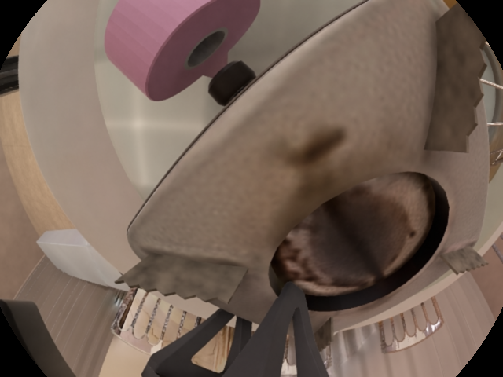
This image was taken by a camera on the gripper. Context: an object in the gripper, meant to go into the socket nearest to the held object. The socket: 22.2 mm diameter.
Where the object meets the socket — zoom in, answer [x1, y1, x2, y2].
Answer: [110, 0, 330, 220]
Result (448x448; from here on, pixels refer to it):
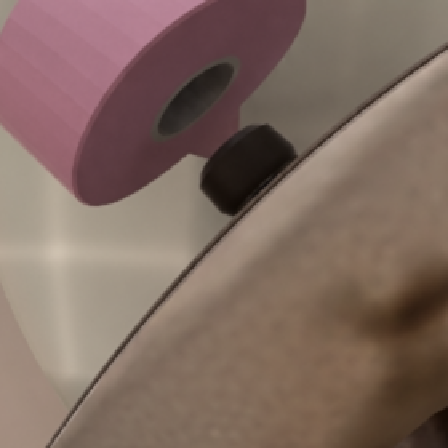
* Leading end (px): (228,150)
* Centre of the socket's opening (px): (196,99)
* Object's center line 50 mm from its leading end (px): (384,315)
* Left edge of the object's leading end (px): (196,182)
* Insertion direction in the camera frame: [-0.68, -0.65, -0.33]
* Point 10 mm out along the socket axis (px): (227,127)
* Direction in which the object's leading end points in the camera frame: [-0.69, -0.65, -0.32]
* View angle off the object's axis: 78 degrees
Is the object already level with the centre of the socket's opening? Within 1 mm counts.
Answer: No
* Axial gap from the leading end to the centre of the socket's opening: 15.0 mm
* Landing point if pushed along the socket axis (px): (179,106)
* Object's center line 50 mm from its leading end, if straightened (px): (383,315)
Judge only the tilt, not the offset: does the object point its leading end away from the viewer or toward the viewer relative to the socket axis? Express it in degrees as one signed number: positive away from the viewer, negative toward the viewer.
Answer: 0
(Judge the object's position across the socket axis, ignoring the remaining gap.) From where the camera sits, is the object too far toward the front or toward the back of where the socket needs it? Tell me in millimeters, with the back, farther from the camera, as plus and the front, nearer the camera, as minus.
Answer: -4.6 mm
